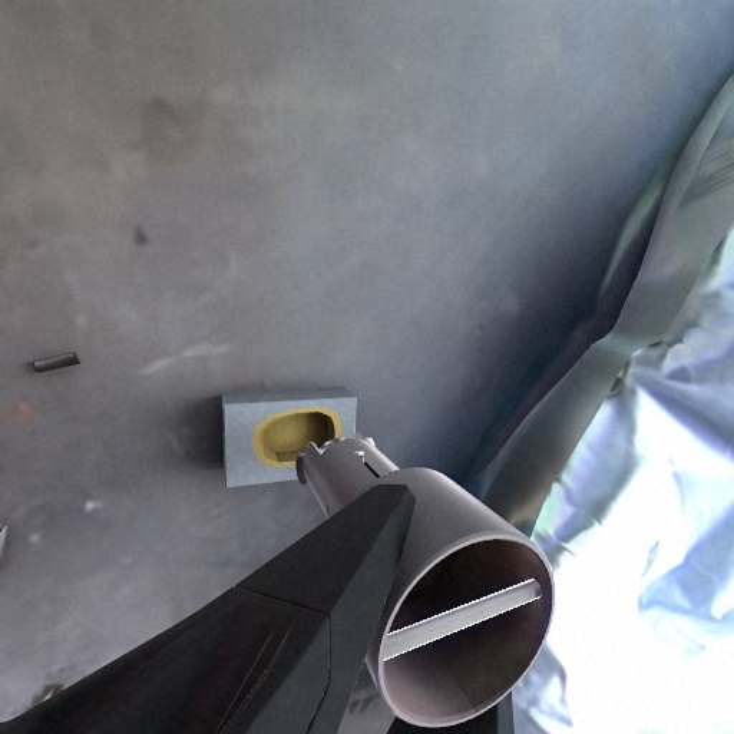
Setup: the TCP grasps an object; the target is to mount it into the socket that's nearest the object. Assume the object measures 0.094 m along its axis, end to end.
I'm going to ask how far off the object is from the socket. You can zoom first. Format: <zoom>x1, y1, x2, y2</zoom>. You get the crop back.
<zoom>170, 414, 490, 734</zoom>
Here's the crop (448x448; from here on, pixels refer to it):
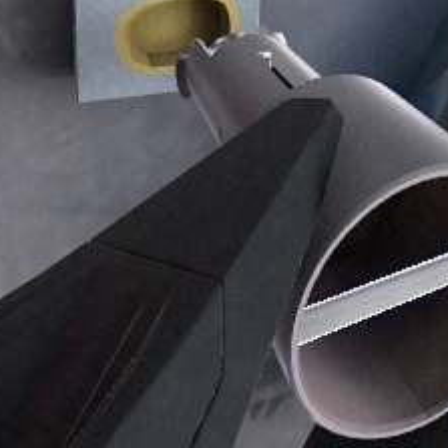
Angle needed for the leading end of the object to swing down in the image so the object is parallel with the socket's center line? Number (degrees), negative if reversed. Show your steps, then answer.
Leading end at [231, 61]
50 mm back along its center line: [300, 148]
If it were straight, that would be at [295, 151]
The difference has a component of 2.2 px up in the image
At about 4.29 px/mm, that's 2.2 / 4.29 = 0.5 mm
Its back end leans asin(0.5 / 50) = 1° that way, so its leading end points down in the image
=> -1
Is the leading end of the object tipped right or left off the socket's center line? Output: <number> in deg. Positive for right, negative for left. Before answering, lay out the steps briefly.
Leading end at [231, 61]
50 mm back along its center line: [300, 148]
If it were straight, that would be at [295, 151]
The difference has a component of 5.7 px right
At about 4.46 px/mm, that's 5.7 / 4.46 = 1.3 mm
Its back end leans asin(1.3 / 50) = 1° that way, so its leading end points left
=> -1
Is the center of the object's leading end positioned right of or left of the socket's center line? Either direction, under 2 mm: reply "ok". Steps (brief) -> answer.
Leading end at [231, 61], socket at [179, 31]
Gap along the axis ≈ 28.6 mm
Pushed straight in, it lands at [208, 29]
Its miss has a component of 28.8 px right
Scale that way ≈ 2.98 px/mm
Offset = 28.8 / 2.98 = 9.7 mm
=> right
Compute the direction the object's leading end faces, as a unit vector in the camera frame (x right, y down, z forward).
[-0.36, -0.17, 0.92]
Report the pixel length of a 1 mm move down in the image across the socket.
2.9
